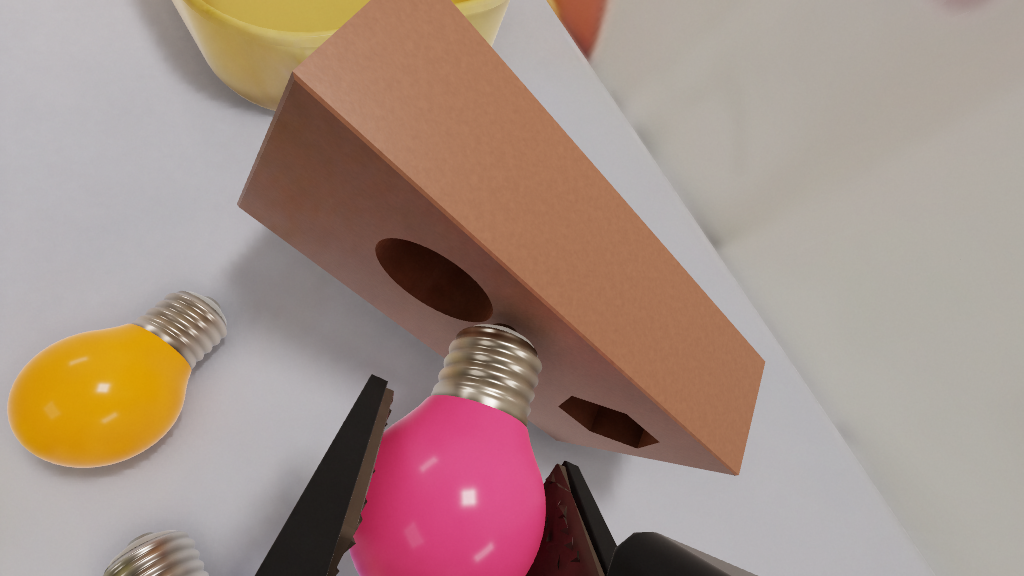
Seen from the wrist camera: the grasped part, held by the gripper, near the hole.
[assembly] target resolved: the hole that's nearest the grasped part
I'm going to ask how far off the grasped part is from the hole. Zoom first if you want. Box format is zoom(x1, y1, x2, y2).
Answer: zoom(260, 116, 720, 576)
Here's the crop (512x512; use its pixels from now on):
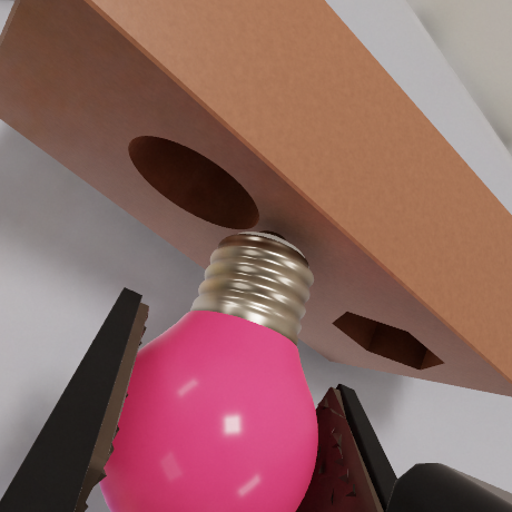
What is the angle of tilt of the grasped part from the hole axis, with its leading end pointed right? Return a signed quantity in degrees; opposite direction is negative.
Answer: -9
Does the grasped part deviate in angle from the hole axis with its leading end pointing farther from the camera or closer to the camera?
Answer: Farther
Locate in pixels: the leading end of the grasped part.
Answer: [273, 235]
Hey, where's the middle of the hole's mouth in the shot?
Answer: [193, 186]
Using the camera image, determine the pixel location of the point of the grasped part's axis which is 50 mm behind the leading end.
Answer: [202, 456]
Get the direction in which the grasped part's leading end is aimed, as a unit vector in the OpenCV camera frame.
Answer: [0.27, -0.83, 0.49]
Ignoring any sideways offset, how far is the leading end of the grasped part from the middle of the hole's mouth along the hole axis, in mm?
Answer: 2.0 mm
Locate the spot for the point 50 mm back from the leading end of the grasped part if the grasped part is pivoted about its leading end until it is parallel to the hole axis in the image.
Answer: [163, 439]
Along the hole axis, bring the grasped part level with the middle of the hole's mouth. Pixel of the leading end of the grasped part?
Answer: [276, 229]
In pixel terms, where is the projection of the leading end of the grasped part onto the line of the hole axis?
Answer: [189, 192]
